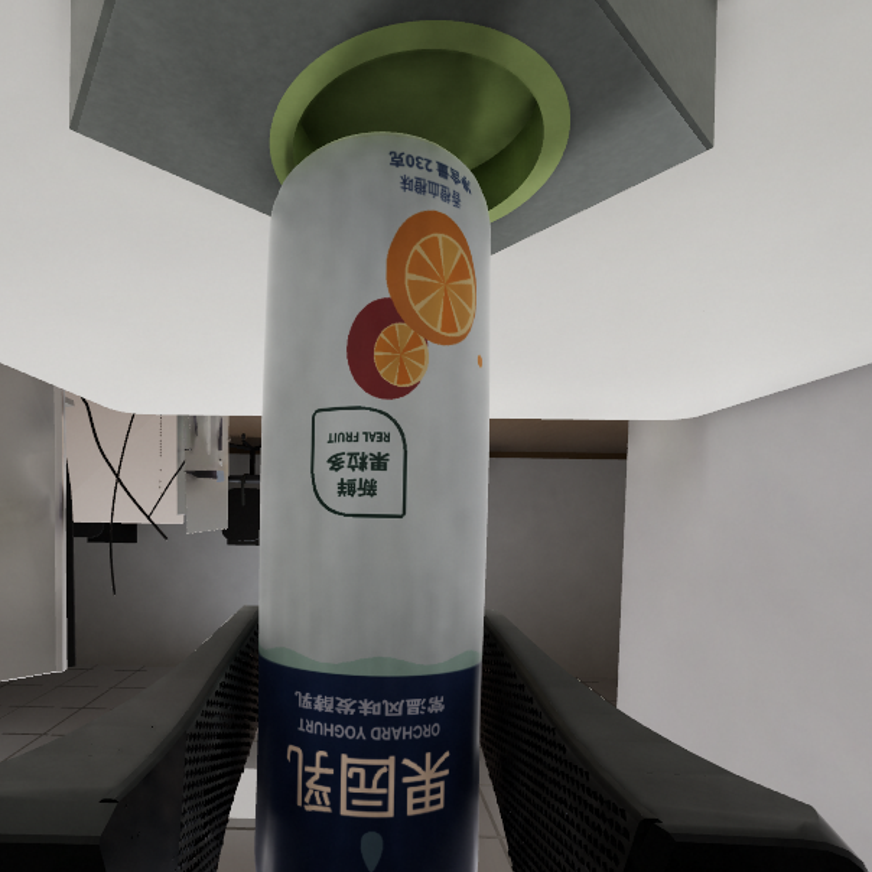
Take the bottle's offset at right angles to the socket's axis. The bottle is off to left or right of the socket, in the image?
Left
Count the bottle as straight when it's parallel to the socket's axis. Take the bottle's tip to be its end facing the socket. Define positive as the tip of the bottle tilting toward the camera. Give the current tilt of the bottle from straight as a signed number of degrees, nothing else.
-5
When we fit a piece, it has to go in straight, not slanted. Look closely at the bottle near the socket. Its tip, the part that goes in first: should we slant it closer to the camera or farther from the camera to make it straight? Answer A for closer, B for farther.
A
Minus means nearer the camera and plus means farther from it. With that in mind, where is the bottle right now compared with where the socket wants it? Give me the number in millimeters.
+8 mm
